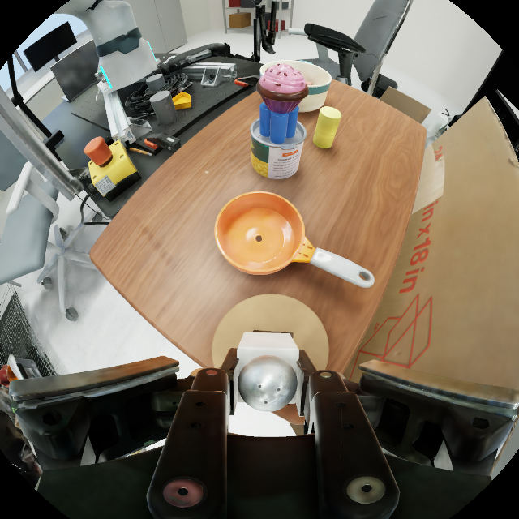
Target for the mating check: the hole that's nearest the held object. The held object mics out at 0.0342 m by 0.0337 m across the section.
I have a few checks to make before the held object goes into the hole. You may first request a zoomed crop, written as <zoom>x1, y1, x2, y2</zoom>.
<zoom>220, 320, 320, 420</zoom>
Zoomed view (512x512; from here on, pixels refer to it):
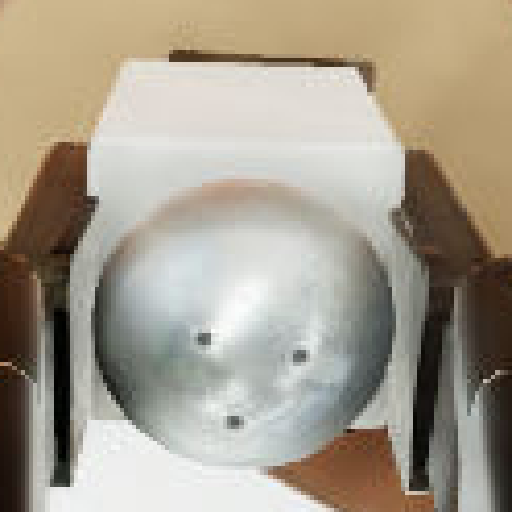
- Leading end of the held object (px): (236, 181)
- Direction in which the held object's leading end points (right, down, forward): [0.02, 0.24, 0.97]

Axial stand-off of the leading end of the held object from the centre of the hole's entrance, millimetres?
Can't tell exactly when looking along the axis: probably 8 to 28 mm. A look from the side would help.
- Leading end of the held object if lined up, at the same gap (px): (269, 178)
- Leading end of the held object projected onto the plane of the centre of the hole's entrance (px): (232, 165)

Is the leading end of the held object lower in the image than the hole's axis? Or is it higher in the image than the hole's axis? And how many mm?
Lower, 0.4 mm

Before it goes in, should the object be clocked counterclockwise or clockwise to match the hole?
clockwise

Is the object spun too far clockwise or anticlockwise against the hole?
anticlockwise

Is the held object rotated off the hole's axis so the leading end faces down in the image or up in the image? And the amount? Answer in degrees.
Up, 5 deg

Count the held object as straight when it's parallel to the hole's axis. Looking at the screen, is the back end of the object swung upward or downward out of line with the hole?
downward
